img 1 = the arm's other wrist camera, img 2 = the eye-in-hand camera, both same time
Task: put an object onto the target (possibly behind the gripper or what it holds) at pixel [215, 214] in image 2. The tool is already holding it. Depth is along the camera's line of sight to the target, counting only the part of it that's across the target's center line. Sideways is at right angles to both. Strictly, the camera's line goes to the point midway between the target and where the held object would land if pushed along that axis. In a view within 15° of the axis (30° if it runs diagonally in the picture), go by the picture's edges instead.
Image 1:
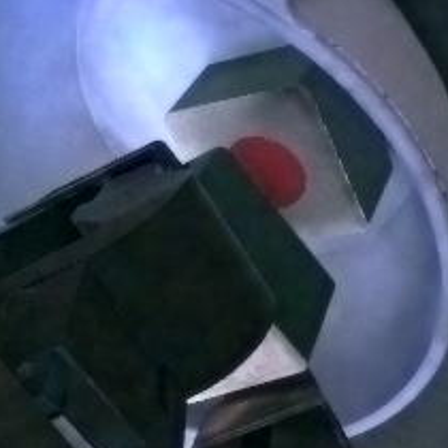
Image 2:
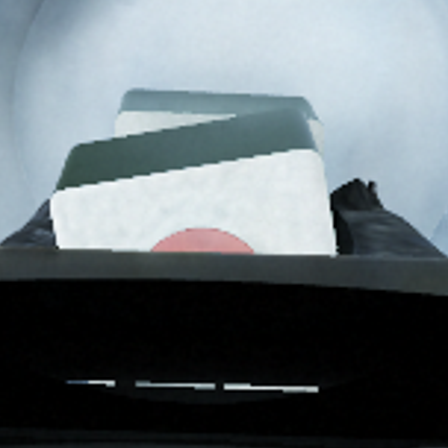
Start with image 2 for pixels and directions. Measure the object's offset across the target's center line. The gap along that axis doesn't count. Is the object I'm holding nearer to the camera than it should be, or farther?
It's nearer than it should be.

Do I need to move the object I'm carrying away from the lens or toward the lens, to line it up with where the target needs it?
I need to move it away from the lens.

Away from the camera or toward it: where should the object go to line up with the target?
Away from it

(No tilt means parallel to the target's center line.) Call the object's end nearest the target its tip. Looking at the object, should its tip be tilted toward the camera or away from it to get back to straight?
away

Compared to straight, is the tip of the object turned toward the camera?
Yes

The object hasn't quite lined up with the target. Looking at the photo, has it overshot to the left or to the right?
It has overshot to the left.

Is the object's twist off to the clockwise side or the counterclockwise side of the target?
counterclockwise

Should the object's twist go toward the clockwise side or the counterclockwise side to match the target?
clockwise
